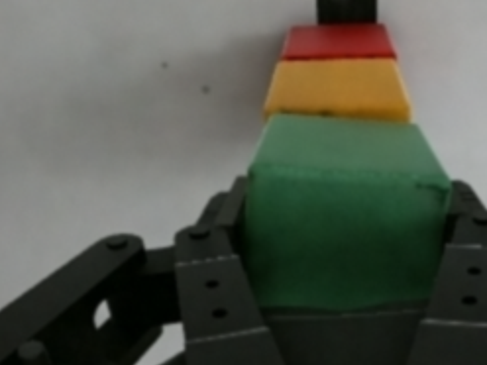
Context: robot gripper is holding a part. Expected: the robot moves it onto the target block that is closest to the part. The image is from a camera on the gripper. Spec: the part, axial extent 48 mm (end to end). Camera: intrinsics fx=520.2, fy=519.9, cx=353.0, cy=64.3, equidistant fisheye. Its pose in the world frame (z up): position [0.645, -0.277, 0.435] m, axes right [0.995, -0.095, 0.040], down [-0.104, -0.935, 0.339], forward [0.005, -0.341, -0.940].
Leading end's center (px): [339, 187]
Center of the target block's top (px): [339, 172]
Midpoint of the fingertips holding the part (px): [341, 207]
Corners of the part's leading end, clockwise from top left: [270, 111], [420, 122], [402, 252], [265, 244]
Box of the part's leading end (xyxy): [265, 111, 420, 252]
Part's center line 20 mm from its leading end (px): [341, 214]
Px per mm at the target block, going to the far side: 2.6
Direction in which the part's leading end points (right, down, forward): [-0.04, -0.17, 0.98]
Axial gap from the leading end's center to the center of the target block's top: 5 mm
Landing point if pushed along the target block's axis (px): [339, 178]
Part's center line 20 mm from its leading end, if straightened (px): [341, 224]
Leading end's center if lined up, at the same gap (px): [339, 181]
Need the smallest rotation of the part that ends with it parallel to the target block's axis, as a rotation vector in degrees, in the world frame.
[10, -1, 0]
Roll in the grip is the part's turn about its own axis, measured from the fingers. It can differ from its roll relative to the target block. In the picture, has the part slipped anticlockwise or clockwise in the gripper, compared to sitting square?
clockwise
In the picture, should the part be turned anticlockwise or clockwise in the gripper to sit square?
anticlockwise
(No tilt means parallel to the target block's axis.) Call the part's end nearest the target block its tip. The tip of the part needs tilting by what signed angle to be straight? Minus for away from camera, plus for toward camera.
+10°
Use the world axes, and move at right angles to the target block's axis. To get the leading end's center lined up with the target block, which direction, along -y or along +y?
+y
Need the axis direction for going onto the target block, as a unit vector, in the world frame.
[0.00, 0.00, -1.00]
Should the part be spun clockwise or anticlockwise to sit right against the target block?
anticlockwise
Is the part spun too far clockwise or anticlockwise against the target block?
clockwise
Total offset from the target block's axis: 2 mm
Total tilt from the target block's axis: 10 degrees
